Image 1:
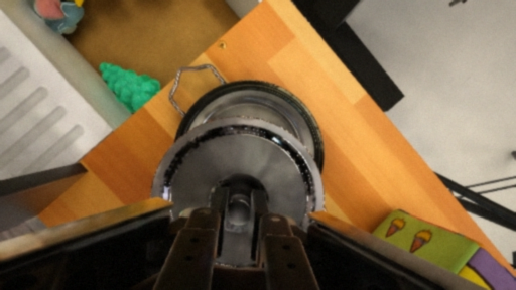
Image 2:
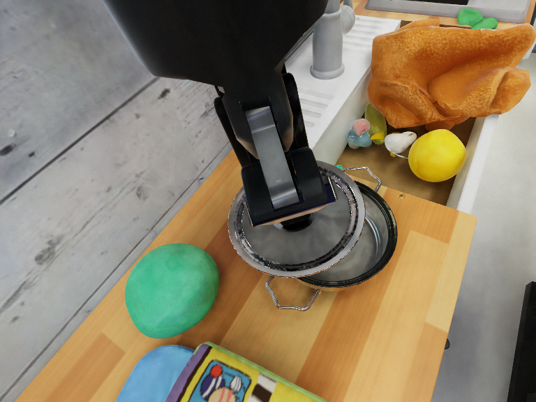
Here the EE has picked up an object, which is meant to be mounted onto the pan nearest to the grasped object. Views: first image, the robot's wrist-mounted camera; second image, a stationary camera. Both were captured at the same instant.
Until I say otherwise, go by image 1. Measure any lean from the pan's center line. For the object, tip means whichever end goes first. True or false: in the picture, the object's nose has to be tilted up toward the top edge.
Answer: False

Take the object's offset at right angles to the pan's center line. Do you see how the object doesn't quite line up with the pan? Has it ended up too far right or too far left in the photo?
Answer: It's ended up too far left.

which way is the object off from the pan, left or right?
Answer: left

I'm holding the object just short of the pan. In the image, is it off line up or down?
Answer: down

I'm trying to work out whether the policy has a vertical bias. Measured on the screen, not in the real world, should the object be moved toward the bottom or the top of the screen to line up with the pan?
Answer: Top
